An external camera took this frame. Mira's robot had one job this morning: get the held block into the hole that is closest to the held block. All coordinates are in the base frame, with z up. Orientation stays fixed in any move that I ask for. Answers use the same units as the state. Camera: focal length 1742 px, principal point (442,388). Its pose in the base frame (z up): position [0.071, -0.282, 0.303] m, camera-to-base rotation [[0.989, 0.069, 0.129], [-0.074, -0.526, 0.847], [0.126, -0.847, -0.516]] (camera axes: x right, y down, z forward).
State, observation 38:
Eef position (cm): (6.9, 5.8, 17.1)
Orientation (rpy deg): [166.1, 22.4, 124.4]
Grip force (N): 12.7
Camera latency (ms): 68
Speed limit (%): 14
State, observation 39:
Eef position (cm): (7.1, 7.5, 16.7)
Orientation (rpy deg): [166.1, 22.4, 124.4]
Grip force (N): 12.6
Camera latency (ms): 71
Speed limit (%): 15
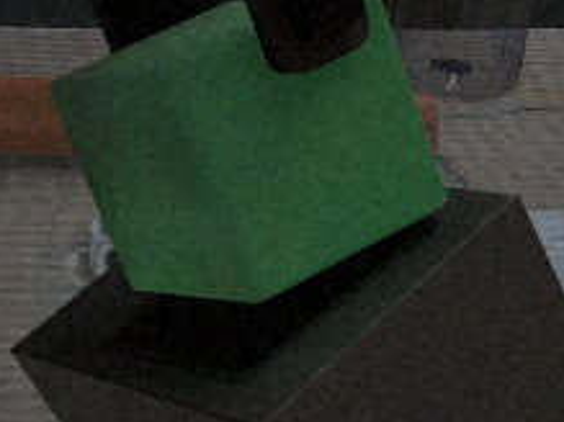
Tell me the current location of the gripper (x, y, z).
(7.1, 7.5, 16.7)
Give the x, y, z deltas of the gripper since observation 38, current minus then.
(0.2, 1.7, -0.4)
